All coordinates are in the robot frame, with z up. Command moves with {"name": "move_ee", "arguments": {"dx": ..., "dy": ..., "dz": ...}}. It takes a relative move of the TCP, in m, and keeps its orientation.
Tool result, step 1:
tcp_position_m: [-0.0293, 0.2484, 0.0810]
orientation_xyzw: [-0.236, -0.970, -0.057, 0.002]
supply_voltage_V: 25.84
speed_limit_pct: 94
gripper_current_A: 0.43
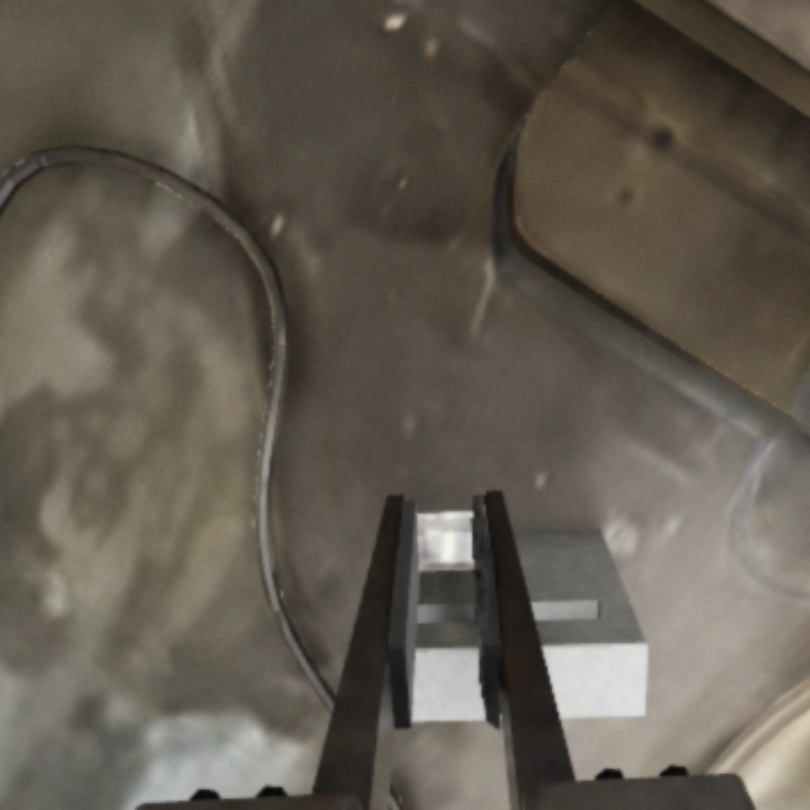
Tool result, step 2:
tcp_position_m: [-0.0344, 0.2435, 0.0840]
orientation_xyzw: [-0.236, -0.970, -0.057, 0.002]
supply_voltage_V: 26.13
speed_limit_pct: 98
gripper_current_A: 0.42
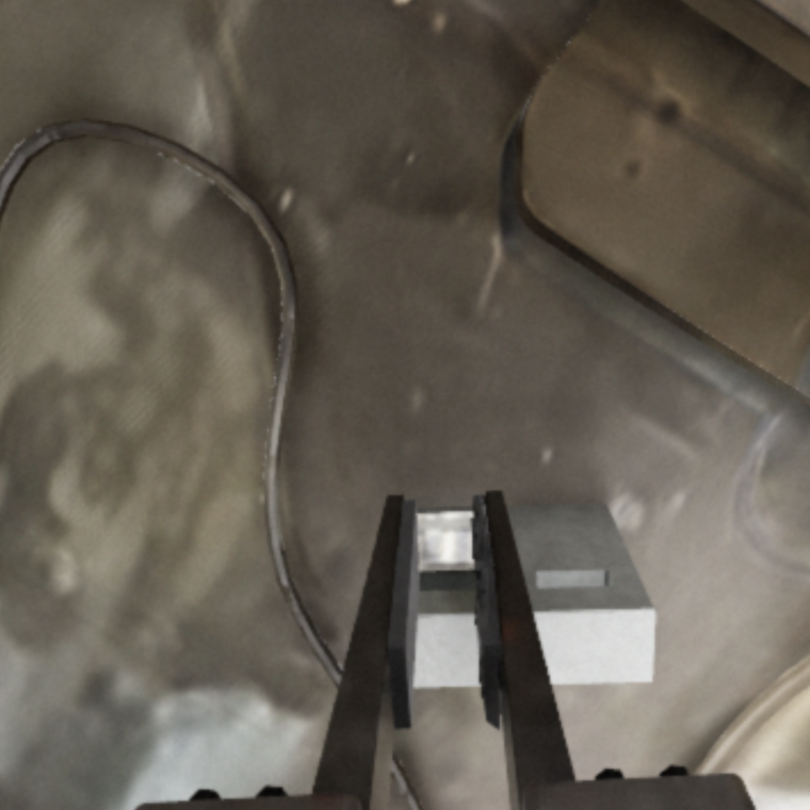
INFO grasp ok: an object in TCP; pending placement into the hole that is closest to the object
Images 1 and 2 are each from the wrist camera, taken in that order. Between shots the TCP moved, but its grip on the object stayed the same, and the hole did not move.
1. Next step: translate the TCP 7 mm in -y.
{"name": "move_ee", "arguments": {"dx": 0.0000, "dy": -0.0070, "dz": 0.0000}}

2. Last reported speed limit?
98%

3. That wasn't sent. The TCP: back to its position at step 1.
{"name": "move_ee", "arguments": {"dx": 0.0051, "dy": 0.0049, "dz": -0.0030}}
